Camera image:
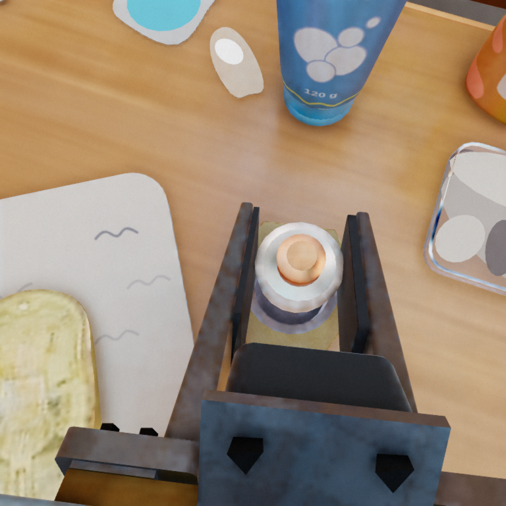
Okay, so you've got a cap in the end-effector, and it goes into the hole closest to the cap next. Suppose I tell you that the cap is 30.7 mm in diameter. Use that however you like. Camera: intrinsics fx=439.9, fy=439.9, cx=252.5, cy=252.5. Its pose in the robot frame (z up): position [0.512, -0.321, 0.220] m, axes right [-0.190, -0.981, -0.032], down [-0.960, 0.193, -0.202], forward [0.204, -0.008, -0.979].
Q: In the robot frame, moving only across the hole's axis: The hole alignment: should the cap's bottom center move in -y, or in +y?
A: +y

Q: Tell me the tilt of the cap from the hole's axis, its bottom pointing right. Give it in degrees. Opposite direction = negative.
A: 2
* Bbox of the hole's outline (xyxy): [254, 249, 330, 324]
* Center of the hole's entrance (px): (292, 286)

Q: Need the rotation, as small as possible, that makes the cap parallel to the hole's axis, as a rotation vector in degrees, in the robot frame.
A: [2, 1, 0]

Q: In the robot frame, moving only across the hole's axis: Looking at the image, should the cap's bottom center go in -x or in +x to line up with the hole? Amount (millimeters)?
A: -x, 2.3 mm

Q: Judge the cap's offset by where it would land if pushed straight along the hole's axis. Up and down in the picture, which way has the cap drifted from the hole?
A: Up

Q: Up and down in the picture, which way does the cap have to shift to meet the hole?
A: Down
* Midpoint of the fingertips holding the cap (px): (300, 241)
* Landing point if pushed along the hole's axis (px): (293, 280)

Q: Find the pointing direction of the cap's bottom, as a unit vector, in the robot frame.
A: [0.01, -0.03, -1.00]

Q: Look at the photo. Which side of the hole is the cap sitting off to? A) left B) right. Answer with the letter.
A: B

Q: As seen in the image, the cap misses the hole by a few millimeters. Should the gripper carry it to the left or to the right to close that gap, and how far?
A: To the left, 0.9 mm
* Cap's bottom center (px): (297, 272)

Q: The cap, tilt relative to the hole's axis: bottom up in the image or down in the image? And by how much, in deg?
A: Up, 1°

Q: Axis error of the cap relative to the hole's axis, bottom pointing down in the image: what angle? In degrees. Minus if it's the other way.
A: -1
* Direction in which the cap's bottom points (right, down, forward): [0.06, 0.19, 0.98]
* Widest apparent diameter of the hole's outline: 77 px
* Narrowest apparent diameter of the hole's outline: 74 px

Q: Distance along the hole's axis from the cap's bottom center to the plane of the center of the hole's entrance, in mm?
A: Can't tell exactly from nearly end-on: probably 10 to 30 mm. A look from the side would help.
